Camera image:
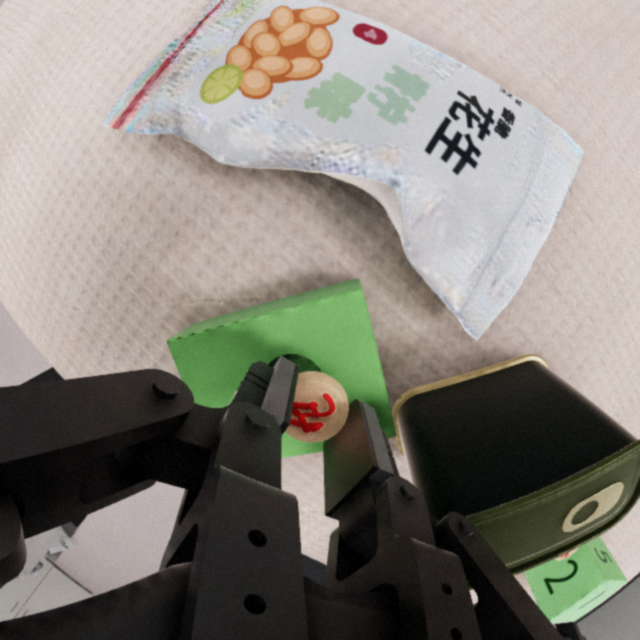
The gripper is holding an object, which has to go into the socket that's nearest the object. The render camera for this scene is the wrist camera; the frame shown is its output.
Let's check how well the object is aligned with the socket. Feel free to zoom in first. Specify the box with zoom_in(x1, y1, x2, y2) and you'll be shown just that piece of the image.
zoom_in(240, 290, 410, 460)
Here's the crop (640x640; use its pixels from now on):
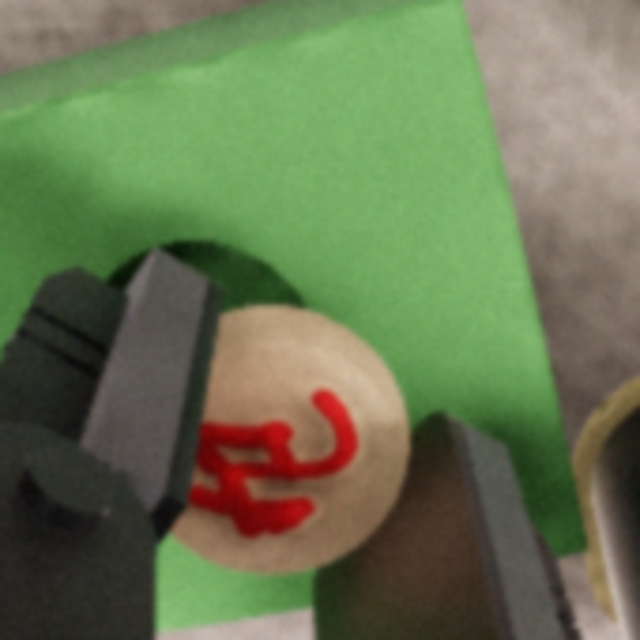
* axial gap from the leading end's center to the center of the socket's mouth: 1.80 cm
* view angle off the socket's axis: 27°
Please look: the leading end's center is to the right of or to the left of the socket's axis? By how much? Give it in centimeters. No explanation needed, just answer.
right, 0.84 cm
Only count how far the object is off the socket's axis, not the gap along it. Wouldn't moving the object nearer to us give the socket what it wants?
No
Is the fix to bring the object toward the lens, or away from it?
Away from the lens, 4.3 mm.
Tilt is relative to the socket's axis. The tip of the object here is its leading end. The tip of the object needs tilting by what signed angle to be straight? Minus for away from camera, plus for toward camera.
+4°
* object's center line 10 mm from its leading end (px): [271, 467]
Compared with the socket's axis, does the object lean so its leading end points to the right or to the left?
left
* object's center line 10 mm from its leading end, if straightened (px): [258, 472]
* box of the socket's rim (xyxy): [86, 241, 319, 453]
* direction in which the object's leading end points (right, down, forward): [-0.03, -0.20, 0.98]
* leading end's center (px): [269, 417]
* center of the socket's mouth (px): [201, 351]
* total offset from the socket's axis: 0.94 cm
